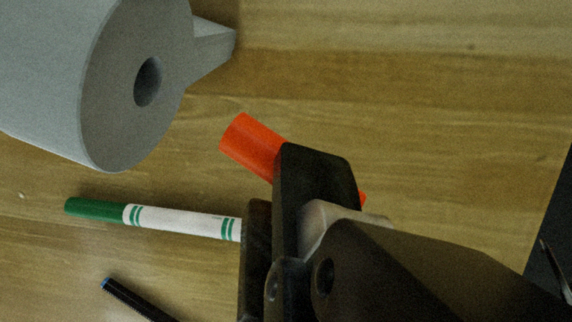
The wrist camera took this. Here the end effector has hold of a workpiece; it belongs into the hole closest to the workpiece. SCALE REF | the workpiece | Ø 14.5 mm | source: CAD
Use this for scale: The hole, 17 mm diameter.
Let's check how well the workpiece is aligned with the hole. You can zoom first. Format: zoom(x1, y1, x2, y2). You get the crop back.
zoom(60, 0, 340, 280)
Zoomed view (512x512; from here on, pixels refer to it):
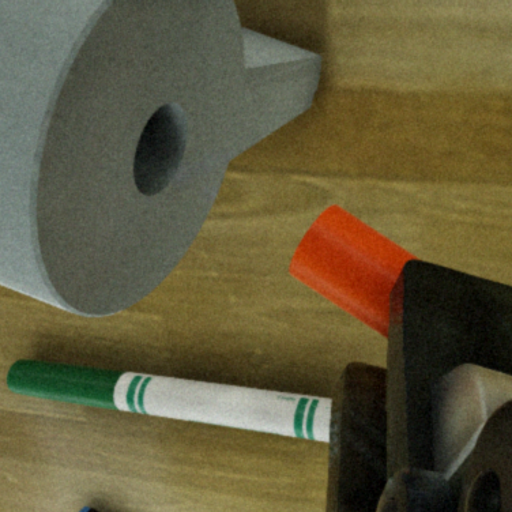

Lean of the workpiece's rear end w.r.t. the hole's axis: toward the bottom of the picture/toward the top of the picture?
down

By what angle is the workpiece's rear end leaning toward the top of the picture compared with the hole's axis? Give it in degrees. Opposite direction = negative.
-12.6

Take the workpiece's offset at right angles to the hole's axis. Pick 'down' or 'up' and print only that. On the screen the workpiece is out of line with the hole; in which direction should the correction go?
up

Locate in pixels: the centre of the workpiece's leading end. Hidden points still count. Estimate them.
[313, 239]

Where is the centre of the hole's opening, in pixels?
[162, 150]

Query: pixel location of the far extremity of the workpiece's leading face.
[322, 241]

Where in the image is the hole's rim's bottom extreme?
[145, 195]

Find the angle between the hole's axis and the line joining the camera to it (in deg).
63.6
